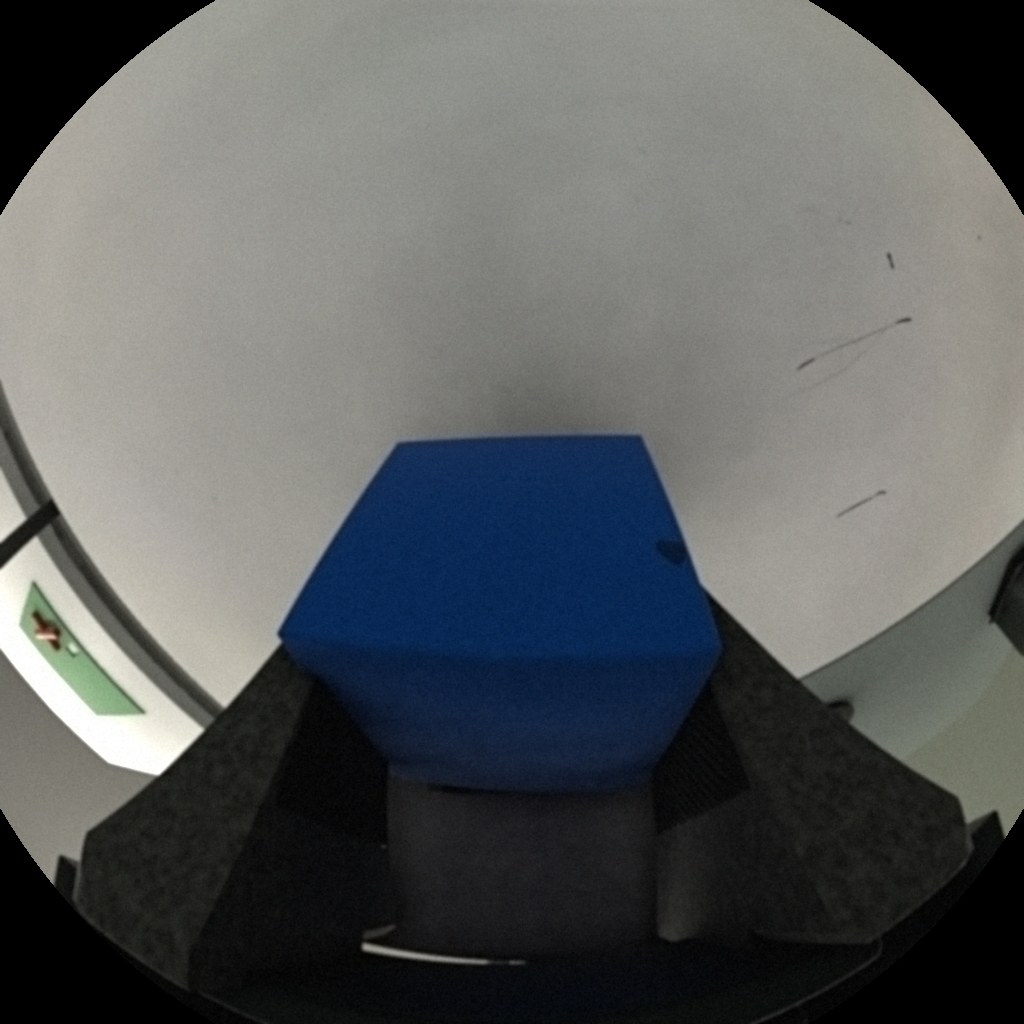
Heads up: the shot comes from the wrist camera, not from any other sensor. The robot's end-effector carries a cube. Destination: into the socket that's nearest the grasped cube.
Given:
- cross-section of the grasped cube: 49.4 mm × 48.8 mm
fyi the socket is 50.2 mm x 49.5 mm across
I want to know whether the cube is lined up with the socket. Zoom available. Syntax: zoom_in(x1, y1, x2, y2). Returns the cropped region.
zoom_in(260, 370, 890, 1000)
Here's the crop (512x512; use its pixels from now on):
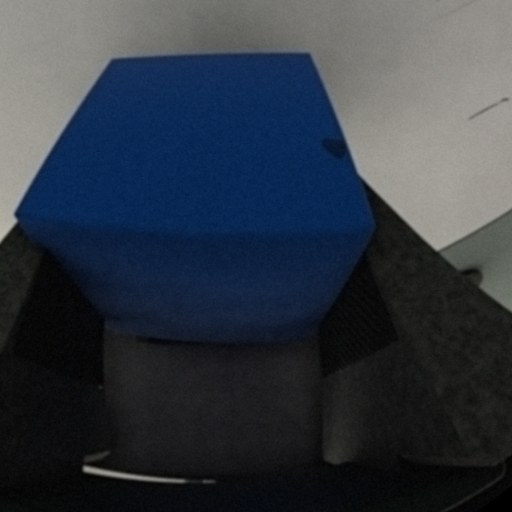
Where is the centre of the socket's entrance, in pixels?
(221, 274)
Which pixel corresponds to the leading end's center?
(213, 258)
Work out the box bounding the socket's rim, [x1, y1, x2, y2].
[135, 214, 310, 342]
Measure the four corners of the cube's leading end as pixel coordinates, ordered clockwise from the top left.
(146, 191), (292, 192), (308, 341), (109, 331)
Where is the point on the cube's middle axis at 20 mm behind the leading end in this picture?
(208, 216)
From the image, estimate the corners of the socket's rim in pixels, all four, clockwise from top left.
(155, 221), (285, 214), (310, 336), (135, 342)
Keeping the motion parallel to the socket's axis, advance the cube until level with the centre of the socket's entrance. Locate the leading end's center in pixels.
(216, 288)
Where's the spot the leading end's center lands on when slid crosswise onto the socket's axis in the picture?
(219, 244)
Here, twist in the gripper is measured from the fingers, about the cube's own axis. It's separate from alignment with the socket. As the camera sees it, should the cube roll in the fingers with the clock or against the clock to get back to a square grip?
against the clock
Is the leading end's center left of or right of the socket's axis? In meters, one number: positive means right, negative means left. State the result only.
-0.0021
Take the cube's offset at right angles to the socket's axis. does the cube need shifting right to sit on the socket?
yes
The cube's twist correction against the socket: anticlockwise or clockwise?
The twist correction is anticlockwise.
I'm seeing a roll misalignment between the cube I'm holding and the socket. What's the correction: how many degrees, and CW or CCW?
4° CCW
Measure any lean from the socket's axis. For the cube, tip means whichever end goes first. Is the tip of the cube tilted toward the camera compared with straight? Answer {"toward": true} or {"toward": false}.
{"toward": false}
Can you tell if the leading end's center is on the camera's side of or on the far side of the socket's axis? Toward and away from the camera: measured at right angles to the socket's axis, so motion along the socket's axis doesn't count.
camera's side
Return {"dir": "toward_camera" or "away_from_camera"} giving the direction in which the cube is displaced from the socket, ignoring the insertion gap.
{"dir": "toward_camera"}
